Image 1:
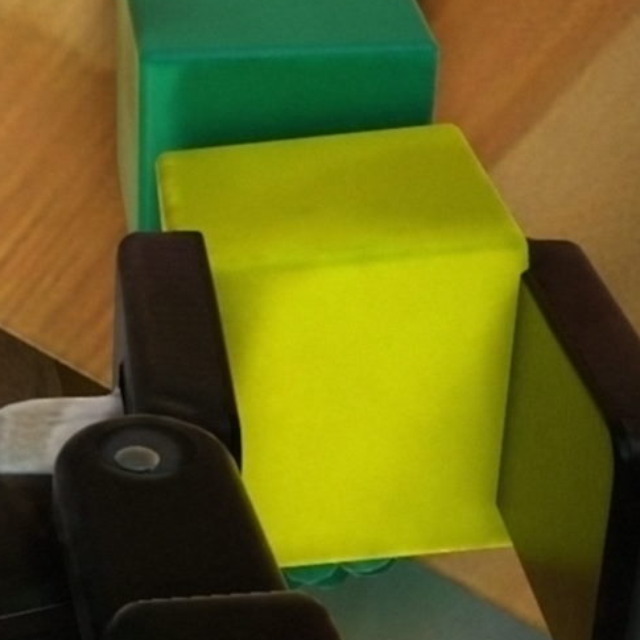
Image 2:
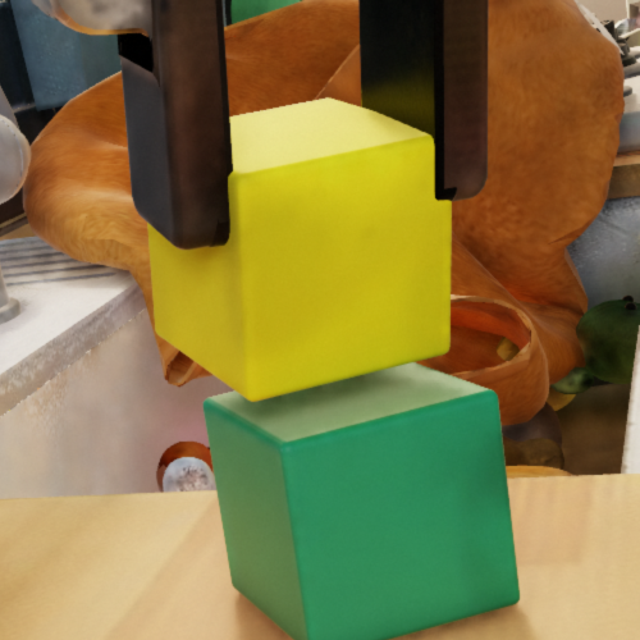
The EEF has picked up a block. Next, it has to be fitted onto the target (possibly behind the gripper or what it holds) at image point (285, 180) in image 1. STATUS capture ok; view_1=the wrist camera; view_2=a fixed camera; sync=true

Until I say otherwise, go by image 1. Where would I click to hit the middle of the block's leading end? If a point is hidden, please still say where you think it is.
[315, 272]
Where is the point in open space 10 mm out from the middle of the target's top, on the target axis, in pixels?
[301, 234]
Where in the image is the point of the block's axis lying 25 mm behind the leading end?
[353, 390]
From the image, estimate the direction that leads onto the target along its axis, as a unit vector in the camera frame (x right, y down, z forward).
[-0.04, -0.47, 0.88]
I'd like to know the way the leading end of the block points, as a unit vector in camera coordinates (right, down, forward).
[0.01, -0.31, 0.95]
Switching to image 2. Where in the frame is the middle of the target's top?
[340, 393]
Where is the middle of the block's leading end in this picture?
[296, 345]
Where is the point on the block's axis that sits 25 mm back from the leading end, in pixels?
[290, 164]
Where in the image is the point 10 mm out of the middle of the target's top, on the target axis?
[330, 320]
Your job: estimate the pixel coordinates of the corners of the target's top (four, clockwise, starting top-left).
[200, 397], [389, 350], [499, 389], [282, 444]
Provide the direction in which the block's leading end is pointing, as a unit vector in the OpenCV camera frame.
[0.12, 0.91, 0.40]
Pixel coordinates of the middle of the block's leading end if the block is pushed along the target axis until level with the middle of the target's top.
[302, 387]
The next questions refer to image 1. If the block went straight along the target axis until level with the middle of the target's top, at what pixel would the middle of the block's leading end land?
[305, 239]
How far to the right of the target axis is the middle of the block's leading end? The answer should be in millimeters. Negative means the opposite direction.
0.2
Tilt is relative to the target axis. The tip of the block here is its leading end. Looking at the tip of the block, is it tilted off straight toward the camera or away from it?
Away
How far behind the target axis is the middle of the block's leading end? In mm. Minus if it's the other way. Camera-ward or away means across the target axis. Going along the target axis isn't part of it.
7.5
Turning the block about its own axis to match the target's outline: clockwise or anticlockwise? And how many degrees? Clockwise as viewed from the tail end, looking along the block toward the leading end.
clockwise, 5°
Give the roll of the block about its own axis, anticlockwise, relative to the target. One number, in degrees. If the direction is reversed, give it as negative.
5
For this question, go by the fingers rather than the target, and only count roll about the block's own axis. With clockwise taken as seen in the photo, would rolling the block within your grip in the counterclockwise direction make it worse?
Yes
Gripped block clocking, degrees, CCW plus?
+8°
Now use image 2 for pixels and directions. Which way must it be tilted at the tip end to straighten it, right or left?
right
